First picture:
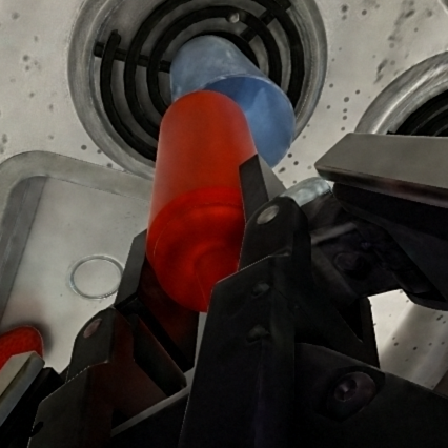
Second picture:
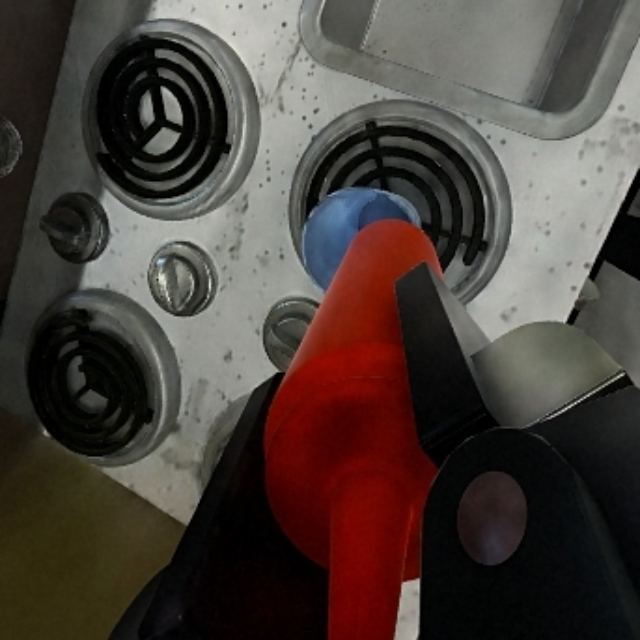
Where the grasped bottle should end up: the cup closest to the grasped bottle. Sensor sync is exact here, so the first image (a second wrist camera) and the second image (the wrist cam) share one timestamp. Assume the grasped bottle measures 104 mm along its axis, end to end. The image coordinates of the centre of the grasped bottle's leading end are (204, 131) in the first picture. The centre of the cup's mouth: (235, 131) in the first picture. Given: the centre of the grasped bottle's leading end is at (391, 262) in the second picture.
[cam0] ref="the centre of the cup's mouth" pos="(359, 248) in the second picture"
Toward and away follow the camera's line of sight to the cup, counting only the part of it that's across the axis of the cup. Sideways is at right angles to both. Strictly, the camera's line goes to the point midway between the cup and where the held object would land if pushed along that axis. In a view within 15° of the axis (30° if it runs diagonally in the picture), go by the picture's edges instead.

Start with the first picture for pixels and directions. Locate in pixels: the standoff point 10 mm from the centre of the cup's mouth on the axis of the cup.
(241, 143)

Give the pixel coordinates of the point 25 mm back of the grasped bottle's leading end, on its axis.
(206, 158)

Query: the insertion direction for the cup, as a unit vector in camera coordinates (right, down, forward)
[-0.15, -0.43, 0.89]

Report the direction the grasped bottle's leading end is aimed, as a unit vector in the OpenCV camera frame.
[-0.02, -0.36, 0.93]

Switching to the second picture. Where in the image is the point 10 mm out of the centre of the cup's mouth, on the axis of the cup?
(352, 254)

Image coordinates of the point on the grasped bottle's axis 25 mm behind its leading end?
(389, 290)

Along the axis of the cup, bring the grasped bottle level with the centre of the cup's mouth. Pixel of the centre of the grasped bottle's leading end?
(393, 258)

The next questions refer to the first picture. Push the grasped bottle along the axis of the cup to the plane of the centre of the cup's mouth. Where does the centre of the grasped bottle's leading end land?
(201, 125)

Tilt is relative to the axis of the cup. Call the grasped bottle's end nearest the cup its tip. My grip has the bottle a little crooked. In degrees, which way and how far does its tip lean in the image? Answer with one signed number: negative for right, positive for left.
-5°

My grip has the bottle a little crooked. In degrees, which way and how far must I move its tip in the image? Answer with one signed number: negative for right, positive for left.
5°

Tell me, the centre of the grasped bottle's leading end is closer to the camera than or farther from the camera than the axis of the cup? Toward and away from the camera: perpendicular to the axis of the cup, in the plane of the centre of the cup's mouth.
closer

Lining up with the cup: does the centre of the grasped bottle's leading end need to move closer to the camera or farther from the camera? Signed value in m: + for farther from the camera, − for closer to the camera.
+0.0084

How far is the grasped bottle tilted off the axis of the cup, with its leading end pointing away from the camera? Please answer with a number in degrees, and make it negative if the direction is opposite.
+7
